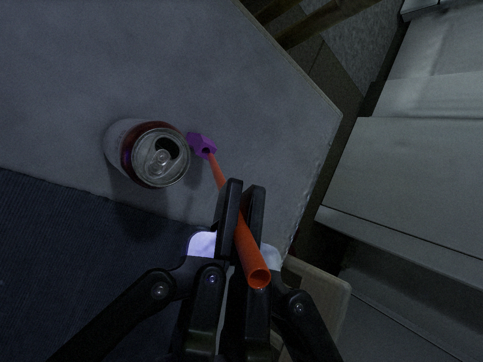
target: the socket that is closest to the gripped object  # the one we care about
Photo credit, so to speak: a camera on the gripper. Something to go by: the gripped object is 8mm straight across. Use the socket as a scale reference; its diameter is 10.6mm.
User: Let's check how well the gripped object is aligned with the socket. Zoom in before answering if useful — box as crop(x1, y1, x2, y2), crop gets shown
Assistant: crop(160, 110, 260, 210)
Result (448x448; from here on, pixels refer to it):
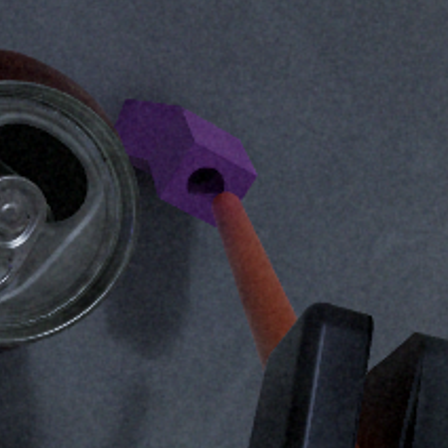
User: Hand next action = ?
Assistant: Tilt the gripped object's back end 13° away from the camera, pivoting on its leading end. Shift the gripped object 3 mm left. Then push it straight in.
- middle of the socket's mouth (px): [206, 185]
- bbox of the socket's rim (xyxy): [187, 167, 224, 202]
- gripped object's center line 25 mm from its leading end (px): [233, 224]
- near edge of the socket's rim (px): [199, 168]
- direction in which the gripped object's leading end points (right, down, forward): [-0.19, -0.27, 0.95]
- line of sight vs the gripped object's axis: 11°
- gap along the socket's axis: 18 mm
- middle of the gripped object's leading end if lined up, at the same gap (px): [215, 209]
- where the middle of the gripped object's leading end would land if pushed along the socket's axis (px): [216, 182]
